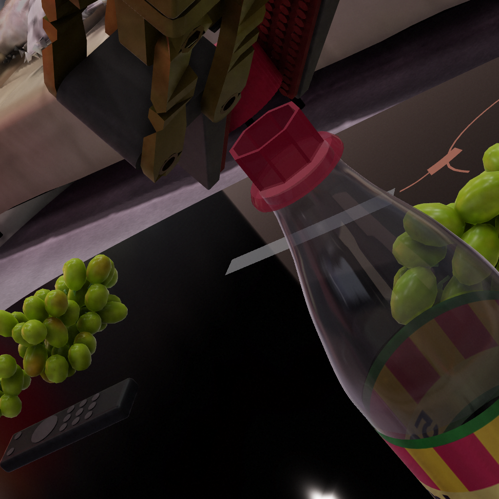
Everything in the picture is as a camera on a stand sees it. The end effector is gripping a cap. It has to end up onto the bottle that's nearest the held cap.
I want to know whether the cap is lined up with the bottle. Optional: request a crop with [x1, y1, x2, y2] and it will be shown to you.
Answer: [150, 30, 330, 210]
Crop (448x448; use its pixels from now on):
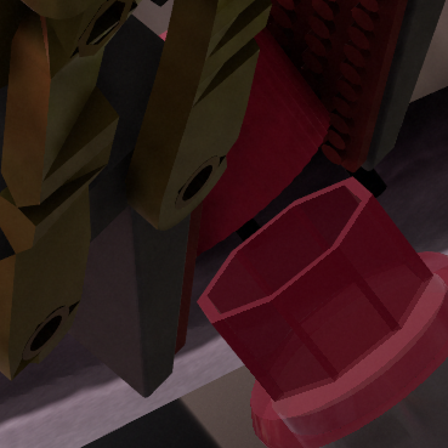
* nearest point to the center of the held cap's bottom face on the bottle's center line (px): (237, 190)
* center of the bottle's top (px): (283, 248)
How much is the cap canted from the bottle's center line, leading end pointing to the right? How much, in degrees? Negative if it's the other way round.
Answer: -1
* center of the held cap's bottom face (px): (222, 192)
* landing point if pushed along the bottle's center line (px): (267, 250)
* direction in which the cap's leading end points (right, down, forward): [0.59, 0.71, 0.39]
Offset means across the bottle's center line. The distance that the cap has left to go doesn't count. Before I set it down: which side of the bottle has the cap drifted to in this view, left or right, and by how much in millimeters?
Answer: Left, 1 millimeter
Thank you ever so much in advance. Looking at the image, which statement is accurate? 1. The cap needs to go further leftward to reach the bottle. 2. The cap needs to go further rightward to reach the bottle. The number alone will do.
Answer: 2
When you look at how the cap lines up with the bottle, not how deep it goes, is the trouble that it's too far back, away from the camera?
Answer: Yes
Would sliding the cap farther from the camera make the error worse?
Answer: Yes
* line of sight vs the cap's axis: 74 degrees
